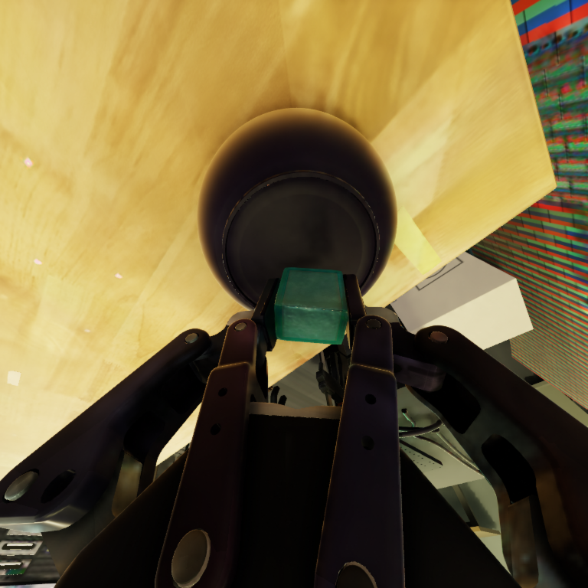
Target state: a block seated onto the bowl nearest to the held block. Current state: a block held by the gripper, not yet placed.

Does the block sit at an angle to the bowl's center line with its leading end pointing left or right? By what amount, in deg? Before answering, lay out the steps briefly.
Leading end at [312, 286]
30 mm back along its center line: [310, 320]
If it were straight, that would be at [319, 319]
The difference has a component of 9.3 px left
At about 2.06 px/mm, that's 9.3 / 2.06 = 4.5 mm
Its back end leans asin(4.5 / 30) = 9° that way, so its leading end points right
Final answer: Right, 9 degrees
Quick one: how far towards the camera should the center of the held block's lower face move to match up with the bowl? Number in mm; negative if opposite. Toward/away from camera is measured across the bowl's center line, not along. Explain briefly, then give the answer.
Leading end at [312, 286], bowl at [301, 261]
Gap along the axis ≈ 22.1 mm
Pushed straight on, it lands at [308, 268]
Its miss has a component of 9.2 px farther from the camera
Scale that way ≈ 1.3 px/mm
Offset = 9.2 / 1.3 = 7.1 mm
Final answer: 7.1
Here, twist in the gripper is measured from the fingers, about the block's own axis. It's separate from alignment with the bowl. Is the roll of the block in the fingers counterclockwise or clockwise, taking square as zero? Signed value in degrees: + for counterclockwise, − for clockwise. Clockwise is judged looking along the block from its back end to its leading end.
-8
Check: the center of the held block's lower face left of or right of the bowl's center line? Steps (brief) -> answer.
Leading end at [312, 286], bowl at [301, 261]
Gap along the axis ≈ 22.1 mm
Pushed straight on, it lands at [308, 268]
Its miss has a component of 5.2 px right
Scale that way ≈ 1.46 px/mm
Offset = 5.2 / 1.46 = 3.6 mm
Final answer: Right
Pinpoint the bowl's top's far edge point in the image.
[312, 315]
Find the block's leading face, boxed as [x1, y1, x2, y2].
[284, 266, 342, 304]
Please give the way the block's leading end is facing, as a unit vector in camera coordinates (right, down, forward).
[0.10, -0.58, 0.80]
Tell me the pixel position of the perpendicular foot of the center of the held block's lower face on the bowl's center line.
[304, 277]
